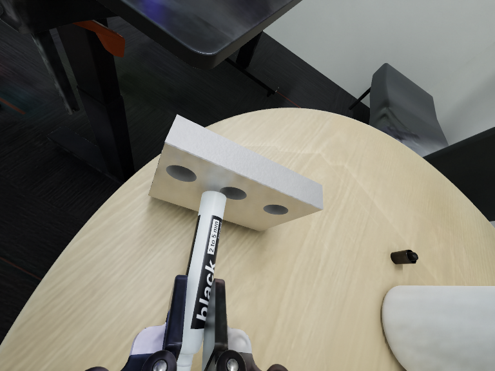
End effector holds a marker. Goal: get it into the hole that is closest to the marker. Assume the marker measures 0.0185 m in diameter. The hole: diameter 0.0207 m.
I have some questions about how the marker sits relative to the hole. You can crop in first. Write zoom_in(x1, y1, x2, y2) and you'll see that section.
zoom_in(140, 150, 290, 300)
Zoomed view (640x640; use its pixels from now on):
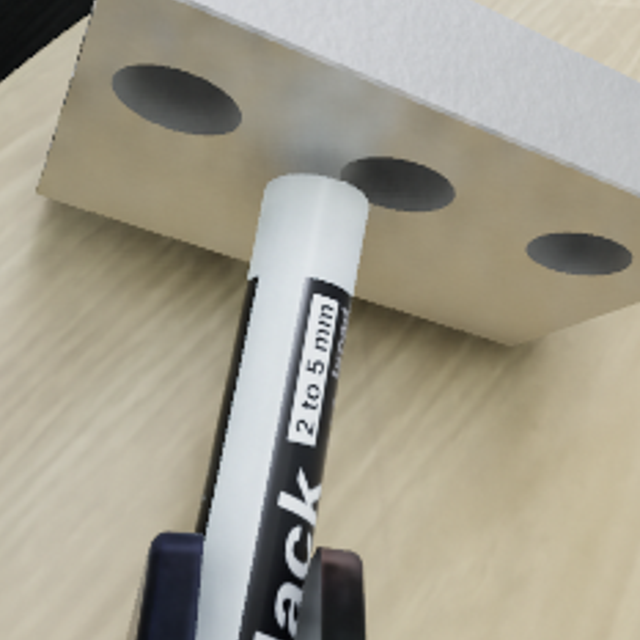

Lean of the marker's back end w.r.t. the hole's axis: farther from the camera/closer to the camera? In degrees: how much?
0 degrees

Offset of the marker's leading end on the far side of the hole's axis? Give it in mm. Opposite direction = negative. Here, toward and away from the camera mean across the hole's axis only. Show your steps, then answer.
Leading end at [317, 196], hole at [397, 186]
Gap along the axis ≈ 3.7 mm
Pushed straight in, it lands at [322, 178]
Its miss has a component of 8.7 px farther from the camera
Scale that way ≈ 2.43 px/mm
Offset = 8.7 / 2.43 = 3.6 mm
=> +3.6

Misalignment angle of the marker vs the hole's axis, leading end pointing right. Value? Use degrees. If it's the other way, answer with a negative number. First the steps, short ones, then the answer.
Leading end at [317, 196]
50 mm back along its center line: [261, 497]
If it were straight, that would be at [242, 494]
The difference has a component of 19.3 px right
At about 6.76 px/mm, that's 19.3 / 6.76 = 2.9 mm
Its back end leans asin(2.9 / 50) = 3° that way, so its leading end points left
=> -3

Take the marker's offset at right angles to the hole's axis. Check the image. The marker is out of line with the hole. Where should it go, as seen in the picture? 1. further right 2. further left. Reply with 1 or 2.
1

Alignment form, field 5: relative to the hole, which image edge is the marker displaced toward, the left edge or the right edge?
Left edge
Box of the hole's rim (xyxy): [340, 157, 455, 212]
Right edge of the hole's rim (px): [454, 198]
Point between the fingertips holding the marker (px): [247, 587]
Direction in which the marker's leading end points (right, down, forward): [0.09, -0.88, 0.47]
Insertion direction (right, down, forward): [0.15, -0.86, 0.48]
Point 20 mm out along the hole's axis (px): [375, 292]
